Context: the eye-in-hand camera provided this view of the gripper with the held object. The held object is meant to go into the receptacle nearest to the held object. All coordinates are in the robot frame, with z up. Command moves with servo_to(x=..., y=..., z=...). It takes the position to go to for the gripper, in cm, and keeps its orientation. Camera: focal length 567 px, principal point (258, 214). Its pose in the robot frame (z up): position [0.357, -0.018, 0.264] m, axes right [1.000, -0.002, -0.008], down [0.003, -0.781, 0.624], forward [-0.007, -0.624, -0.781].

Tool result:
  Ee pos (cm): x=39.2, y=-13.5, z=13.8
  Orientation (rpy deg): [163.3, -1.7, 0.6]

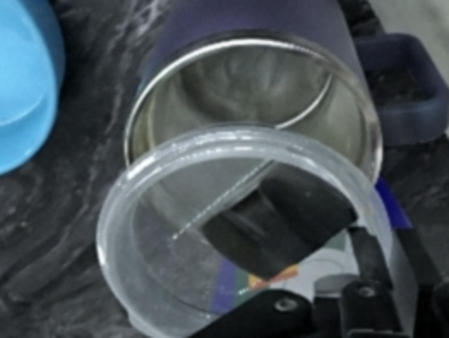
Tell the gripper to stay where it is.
servo_to(x=39.2, y=-13.5, z=13.8)
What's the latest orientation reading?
[163.3, -1.7, 0.6]
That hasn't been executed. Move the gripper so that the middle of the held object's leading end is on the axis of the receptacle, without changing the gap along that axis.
servo_to(x=39.4, y=-12.6, z=13.8)
